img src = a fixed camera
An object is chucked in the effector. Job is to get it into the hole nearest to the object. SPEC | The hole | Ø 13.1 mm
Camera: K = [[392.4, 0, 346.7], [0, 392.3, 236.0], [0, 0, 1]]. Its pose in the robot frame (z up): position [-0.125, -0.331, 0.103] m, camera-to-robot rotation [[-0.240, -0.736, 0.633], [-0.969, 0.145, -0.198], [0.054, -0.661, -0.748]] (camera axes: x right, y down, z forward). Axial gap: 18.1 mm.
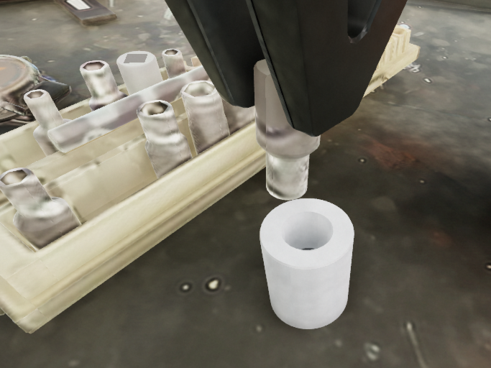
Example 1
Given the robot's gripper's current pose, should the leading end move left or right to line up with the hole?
Right
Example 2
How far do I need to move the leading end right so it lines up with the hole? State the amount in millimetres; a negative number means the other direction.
4.1
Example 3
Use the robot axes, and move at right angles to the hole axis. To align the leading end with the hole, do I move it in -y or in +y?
-y
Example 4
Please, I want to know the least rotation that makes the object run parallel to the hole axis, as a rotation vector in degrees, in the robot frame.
[-6, -5, 0]
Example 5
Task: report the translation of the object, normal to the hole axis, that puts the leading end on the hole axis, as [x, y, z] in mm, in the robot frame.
[3.9, -4.6, 0.0]
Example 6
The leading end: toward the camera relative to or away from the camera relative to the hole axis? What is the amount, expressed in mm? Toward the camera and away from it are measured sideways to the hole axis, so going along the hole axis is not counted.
Toward, 4.4 mm
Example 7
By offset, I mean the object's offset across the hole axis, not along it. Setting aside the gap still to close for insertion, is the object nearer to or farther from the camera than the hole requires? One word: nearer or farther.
nearer
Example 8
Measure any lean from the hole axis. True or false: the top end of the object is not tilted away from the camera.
False
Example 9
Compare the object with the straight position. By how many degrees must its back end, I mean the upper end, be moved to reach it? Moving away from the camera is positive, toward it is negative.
-5°
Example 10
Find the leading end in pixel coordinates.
[286, 188]
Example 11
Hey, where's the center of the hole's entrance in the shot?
[307, 230]
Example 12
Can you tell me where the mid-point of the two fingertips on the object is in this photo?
[288, 107]
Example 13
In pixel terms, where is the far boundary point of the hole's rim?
[305, 211]
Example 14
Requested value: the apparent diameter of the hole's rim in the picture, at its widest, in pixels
53 px
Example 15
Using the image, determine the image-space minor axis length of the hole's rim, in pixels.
39 px
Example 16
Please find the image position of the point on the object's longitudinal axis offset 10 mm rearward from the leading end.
[288, 146]
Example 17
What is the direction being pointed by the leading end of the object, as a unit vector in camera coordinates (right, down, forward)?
[-0.13, 0.73, 0.67]
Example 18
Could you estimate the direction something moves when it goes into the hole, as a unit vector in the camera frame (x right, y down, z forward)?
[-0.05, 0.66, 0.75]
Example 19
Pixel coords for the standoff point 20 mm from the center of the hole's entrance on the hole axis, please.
[305, 167]
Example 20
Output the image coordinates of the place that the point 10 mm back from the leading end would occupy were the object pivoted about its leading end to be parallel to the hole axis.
[283, 148]
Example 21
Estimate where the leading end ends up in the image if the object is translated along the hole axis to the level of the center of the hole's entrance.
[291, 244]
